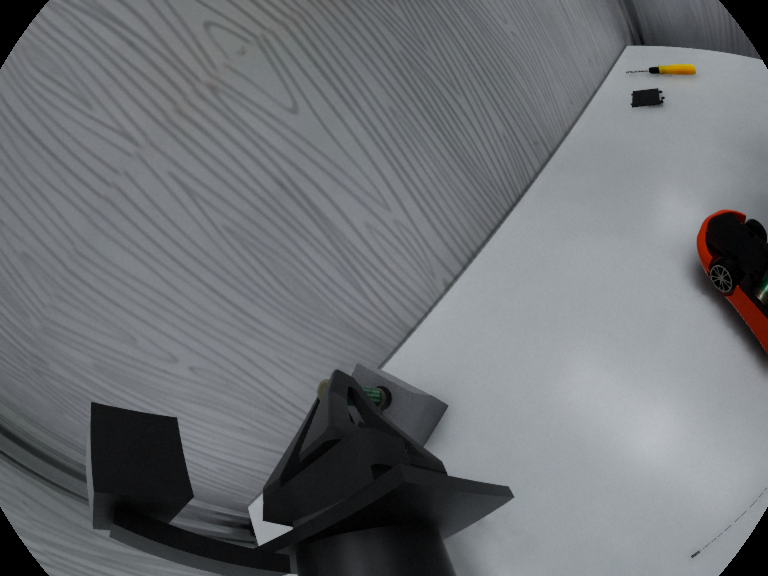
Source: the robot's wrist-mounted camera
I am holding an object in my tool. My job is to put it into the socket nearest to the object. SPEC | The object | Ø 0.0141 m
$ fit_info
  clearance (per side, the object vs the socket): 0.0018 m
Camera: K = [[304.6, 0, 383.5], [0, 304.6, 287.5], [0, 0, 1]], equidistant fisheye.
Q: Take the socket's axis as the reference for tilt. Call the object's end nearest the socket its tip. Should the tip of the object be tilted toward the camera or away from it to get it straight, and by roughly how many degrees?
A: Away from the camera, 11°
